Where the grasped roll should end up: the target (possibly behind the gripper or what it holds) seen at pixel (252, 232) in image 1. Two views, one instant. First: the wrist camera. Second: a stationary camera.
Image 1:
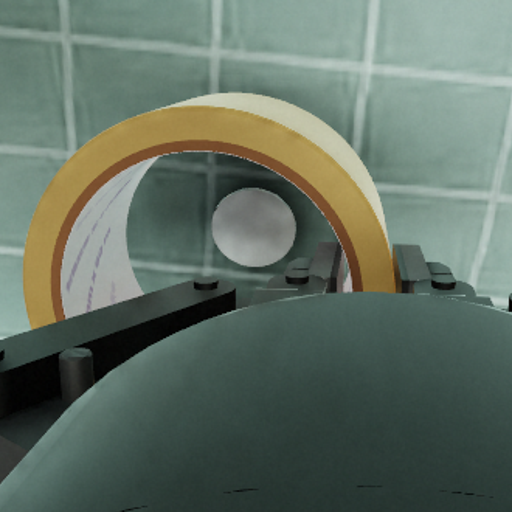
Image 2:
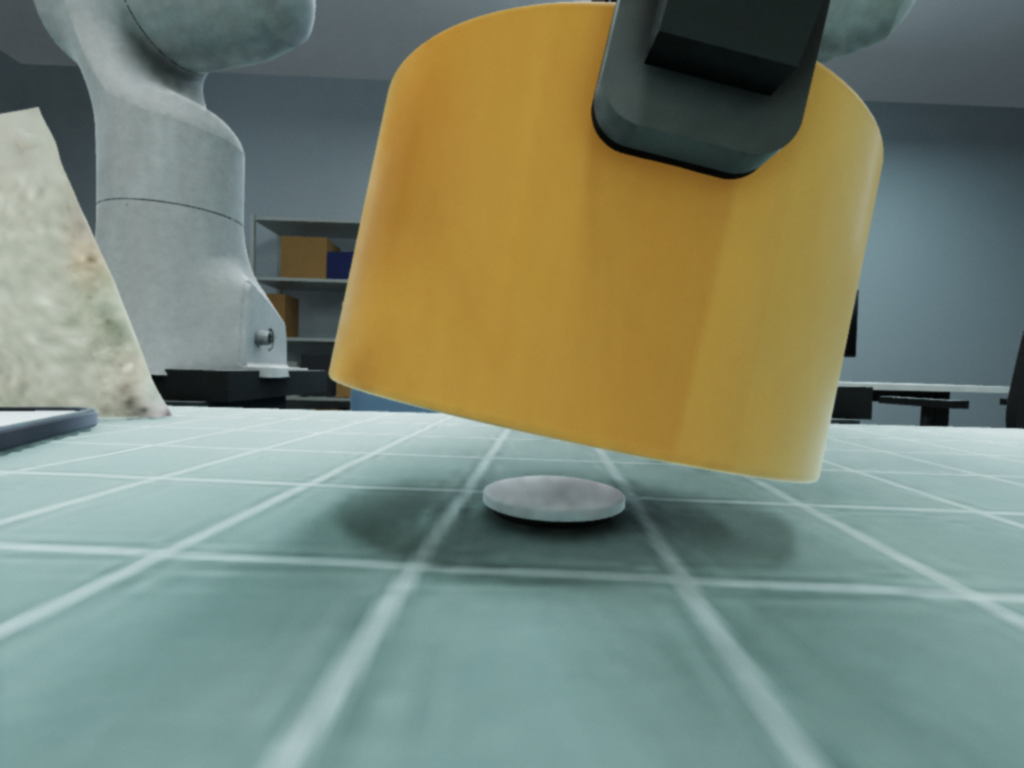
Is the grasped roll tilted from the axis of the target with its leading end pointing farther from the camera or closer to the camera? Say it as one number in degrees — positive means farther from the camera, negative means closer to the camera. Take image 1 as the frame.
9.6
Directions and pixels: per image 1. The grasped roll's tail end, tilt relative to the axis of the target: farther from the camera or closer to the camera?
Closer
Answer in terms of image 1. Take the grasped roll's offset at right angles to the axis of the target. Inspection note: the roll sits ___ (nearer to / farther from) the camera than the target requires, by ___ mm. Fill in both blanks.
Nearer to, 1 mm
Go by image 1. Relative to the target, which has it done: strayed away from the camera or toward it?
toward
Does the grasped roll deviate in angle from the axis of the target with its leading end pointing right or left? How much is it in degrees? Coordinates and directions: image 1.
4.5° right
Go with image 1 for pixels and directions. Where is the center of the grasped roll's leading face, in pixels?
(238, 242)
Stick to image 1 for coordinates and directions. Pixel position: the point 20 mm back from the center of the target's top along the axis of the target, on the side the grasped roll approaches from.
(246, 259)
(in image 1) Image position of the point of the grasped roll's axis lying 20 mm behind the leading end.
(227, 259)
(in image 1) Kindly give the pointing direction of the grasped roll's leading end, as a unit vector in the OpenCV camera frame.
[0.09, -0.27, 0.96]
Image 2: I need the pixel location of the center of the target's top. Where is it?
(553, 481)
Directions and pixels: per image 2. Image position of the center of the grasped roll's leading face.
(560, 423)
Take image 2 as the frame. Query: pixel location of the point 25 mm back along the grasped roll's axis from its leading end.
(584, 308)
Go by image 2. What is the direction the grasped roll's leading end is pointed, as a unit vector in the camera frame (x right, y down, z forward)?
[-0.20, 0.98, -0.01]
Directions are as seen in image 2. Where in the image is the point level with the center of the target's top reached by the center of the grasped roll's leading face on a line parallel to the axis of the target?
(559, 478)
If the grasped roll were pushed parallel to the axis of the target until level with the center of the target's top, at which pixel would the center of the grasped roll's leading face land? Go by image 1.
(242, 227)
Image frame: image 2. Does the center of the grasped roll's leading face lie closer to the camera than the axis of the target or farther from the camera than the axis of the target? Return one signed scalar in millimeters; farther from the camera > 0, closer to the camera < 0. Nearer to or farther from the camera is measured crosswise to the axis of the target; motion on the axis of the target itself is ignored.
4
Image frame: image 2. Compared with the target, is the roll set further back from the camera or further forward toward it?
Further back
